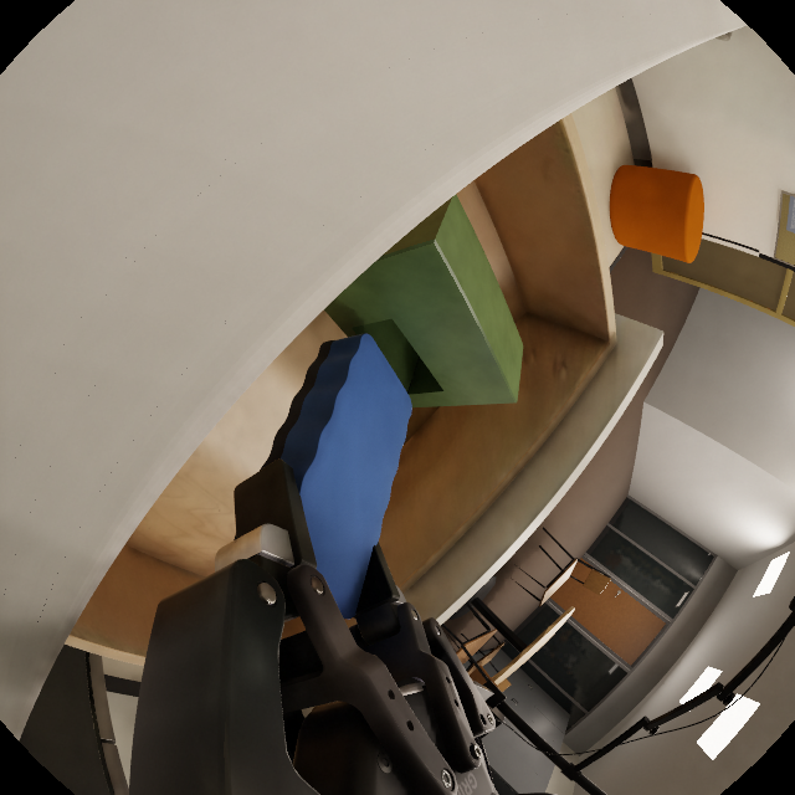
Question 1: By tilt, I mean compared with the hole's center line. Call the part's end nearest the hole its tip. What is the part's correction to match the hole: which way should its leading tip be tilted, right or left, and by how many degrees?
Right, 2 degrees
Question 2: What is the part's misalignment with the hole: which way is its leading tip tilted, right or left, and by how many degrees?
Left, 2 degrees
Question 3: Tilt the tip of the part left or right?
Right
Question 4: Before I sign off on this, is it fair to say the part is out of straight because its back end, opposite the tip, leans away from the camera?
No
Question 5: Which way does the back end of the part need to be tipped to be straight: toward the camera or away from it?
The back end needs to be tipped away from the camera.
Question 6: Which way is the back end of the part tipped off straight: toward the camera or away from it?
The back end is tipped toward the camera.
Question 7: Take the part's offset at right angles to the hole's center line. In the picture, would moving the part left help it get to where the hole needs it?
No
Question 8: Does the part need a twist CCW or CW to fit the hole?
It needs a 4° twist CCW.
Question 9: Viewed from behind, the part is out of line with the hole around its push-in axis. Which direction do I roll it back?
Counterclockwise
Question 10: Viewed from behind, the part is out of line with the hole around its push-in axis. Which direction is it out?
Clockwise
